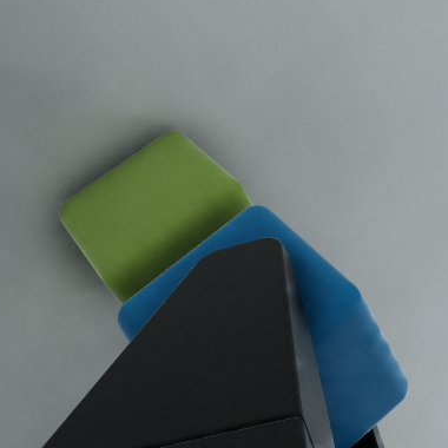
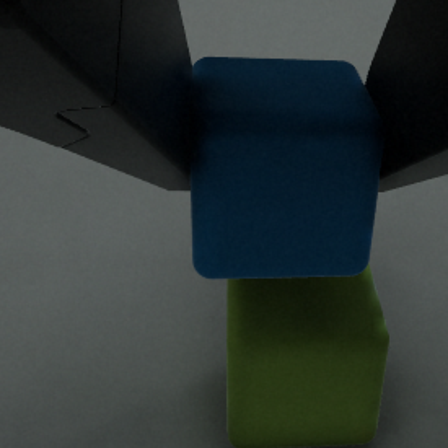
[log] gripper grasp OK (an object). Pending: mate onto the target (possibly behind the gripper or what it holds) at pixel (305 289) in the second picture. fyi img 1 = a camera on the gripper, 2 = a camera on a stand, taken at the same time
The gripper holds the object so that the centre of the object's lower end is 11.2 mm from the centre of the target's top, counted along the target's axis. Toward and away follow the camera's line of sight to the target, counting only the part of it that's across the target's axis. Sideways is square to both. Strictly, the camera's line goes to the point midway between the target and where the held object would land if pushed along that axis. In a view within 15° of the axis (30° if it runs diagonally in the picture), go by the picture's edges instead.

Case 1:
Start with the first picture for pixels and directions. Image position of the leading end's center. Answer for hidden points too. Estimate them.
(223, 302)

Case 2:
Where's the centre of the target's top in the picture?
(211, 283)

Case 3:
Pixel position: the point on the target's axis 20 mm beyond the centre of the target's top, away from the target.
(271, 350)

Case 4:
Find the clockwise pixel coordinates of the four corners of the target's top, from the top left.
(107, 282), (240, 184), (297, 284), (184, 372)

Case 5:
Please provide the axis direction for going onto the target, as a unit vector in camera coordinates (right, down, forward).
[-0.58, -0.46, 0.68]

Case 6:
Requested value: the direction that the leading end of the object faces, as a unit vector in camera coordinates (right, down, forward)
[-0.57, -0.47, 0.67]

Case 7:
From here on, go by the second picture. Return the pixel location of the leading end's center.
(276, 238)

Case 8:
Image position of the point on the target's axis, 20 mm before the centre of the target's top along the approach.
(311, 187)

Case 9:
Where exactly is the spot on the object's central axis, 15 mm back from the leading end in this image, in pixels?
(279, 155)

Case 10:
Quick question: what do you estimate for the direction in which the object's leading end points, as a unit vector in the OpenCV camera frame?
[-0.09, 0.84, 0.53]

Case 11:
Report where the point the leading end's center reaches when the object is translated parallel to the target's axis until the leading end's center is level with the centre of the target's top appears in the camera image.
(274, 293)

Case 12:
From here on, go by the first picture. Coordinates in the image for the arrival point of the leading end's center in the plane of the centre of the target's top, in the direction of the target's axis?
(191, 266)

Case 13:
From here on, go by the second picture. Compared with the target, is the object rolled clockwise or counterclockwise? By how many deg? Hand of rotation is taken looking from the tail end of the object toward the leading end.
2 degrees counterclockwise

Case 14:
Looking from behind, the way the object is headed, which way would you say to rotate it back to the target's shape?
Clockwise.

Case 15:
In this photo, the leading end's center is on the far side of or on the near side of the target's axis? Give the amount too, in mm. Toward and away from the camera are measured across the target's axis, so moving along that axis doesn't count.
1.6 mm to the near side

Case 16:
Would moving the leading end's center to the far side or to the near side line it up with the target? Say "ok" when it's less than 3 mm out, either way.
ok

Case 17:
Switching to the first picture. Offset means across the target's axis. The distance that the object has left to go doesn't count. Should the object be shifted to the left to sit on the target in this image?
No
